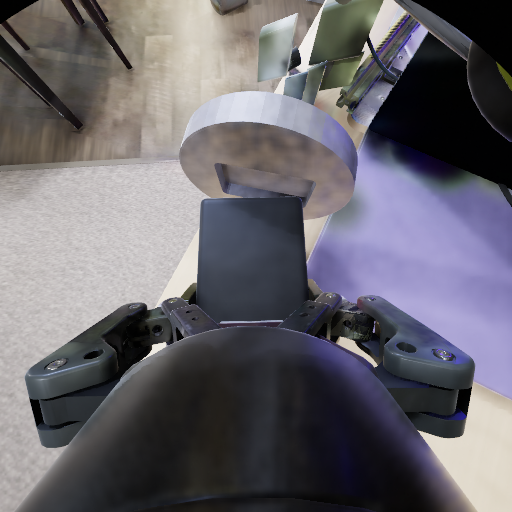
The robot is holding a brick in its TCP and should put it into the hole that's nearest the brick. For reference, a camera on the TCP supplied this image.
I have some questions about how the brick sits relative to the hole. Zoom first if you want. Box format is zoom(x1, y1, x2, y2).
zoom(150, 100, 390, 340)
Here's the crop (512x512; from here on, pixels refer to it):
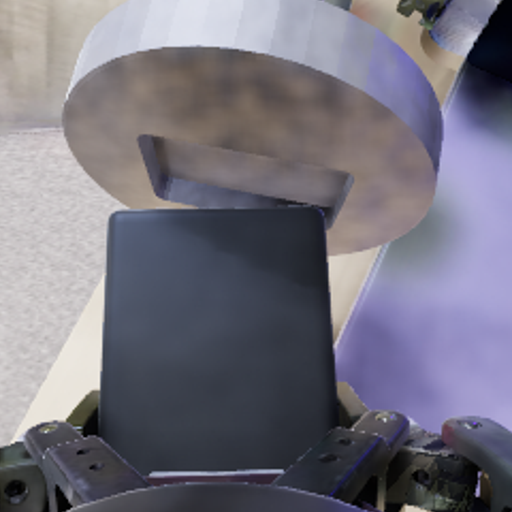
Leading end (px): [217, 232]

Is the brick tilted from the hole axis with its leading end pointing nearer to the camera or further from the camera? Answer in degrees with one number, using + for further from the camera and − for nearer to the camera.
4

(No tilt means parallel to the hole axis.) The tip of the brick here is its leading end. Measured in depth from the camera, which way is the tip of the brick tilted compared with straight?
Away from the camera
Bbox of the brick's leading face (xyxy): [109, 202, 321, 256]

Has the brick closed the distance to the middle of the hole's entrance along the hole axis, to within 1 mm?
No
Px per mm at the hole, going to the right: 2.6

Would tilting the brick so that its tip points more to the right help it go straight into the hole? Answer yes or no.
yes

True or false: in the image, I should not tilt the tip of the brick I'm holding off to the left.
True
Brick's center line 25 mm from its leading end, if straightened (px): [203, 294]

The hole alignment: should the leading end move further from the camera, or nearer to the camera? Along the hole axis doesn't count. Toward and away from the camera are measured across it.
Nearer
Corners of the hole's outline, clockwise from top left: [134, 131], [358, 173], [329, 232], [155, 198]
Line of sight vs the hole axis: 63 deg
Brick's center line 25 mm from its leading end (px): [218, 294]
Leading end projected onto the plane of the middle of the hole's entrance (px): [227, 188]
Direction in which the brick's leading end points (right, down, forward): [-0.02, -0.97, 0.23]
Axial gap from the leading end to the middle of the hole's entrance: 18.8 mm
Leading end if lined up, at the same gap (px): [233, 233]
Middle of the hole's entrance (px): [243, 187]

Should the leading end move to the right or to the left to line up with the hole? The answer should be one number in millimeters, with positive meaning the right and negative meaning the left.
5.9

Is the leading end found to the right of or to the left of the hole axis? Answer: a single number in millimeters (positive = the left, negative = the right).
5.9
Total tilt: 13 deg
